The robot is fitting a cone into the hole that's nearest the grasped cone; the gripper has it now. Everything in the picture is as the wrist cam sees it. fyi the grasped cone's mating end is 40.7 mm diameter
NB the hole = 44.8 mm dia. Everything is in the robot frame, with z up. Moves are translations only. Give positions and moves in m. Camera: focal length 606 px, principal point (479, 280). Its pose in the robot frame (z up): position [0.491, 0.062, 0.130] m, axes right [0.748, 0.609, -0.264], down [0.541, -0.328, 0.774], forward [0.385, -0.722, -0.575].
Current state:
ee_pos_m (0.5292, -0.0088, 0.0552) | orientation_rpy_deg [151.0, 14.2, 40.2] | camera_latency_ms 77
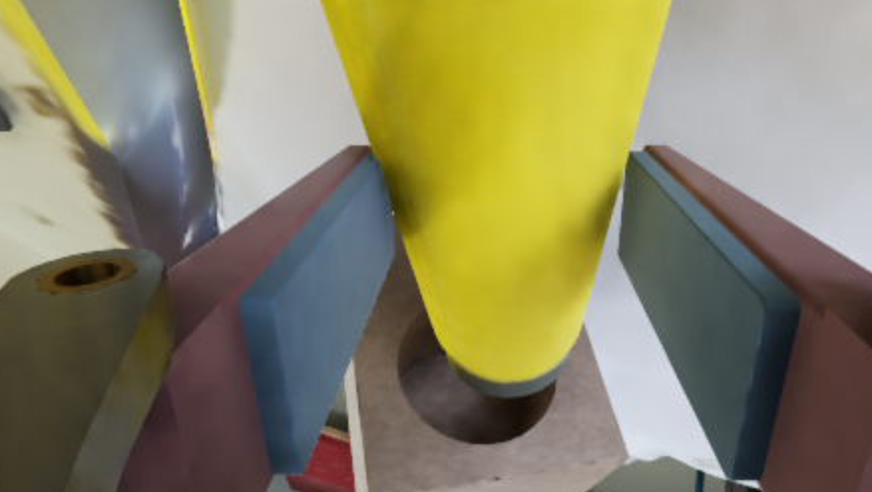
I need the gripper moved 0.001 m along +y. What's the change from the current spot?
(0.0000, 0.0010, 0.0000)
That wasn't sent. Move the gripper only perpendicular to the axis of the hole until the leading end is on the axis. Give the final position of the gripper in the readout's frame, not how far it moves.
(0.5250, -0.0110, 0.0562)
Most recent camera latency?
77 ms
